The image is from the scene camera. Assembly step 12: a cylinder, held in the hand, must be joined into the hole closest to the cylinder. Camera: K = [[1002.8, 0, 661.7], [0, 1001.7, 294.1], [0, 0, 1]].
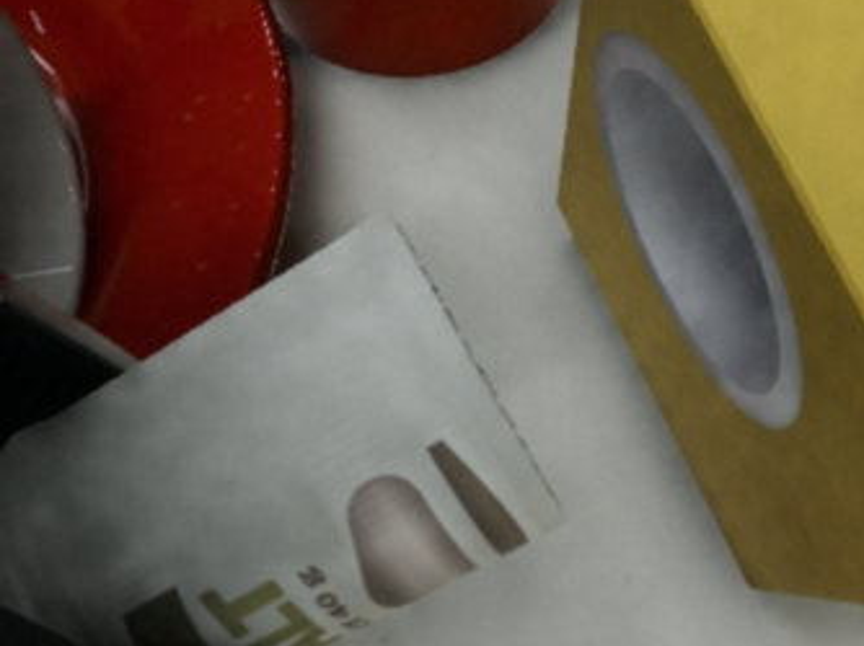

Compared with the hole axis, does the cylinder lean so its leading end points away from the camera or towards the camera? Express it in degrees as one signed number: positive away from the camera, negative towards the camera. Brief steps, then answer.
If it were straight, the cylinder would be seen about 87° from end-on
It's seen about 90° from end-on
Its back end leans 90 - 87 = 3° away from the camera, so its leading end points towards the camera
Answer: -3
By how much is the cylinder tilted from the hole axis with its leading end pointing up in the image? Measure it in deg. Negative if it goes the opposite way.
5
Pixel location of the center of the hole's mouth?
(686, 236)
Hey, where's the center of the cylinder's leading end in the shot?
(479, 365)
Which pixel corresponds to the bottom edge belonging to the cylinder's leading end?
(567, 518)
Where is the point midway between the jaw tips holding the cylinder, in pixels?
(173, 586)
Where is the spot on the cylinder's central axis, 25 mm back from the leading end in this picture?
(299, 467)
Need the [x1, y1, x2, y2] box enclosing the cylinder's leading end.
[389, 208, 568, 521]
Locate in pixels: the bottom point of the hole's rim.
(758, 395)
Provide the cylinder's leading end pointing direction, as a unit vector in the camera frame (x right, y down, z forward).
[0.85, -0.49, 0.18]
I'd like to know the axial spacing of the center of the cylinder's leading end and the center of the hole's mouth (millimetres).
31.5
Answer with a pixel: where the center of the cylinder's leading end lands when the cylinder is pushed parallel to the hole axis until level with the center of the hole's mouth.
(695, 267)
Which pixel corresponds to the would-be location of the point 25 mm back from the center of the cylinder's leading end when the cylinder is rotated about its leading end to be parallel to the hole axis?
(289, 452)
